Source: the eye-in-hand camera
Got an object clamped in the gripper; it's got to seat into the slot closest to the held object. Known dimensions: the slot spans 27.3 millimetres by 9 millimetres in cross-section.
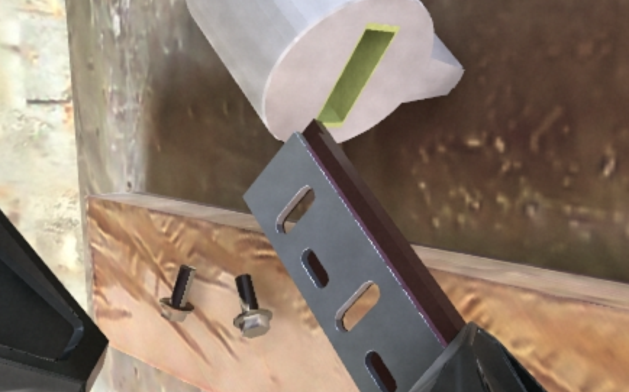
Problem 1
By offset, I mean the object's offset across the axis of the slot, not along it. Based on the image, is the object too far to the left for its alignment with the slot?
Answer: Yes
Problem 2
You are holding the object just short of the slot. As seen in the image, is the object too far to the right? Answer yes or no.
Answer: No
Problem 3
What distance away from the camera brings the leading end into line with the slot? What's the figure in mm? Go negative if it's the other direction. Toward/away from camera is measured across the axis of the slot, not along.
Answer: +11
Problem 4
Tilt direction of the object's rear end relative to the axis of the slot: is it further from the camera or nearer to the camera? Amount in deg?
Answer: 6° nearer
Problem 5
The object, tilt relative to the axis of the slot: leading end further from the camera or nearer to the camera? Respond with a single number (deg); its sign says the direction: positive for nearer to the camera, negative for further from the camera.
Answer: -6
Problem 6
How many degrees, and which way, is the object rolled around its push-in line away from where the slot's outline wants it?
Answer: 16° clockwise.
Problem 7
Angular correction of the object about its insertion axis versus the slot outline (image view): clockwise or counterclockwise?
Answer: counterclockwise
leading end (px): [281, 159]
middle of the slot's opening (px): [353, 79]
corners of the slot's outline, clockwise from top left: [366, 29], [395, 32], [342, 122], [314, 122]
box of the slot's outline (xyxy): [314, 29, 395, 122]
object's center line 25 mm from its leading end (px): [338, 247]
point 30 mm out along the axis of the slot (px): [424, 173]
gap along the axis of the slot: 14 mm
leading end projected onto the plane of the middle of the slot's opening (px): [250, 113]
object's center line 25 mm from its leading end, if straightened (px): [342, 251]
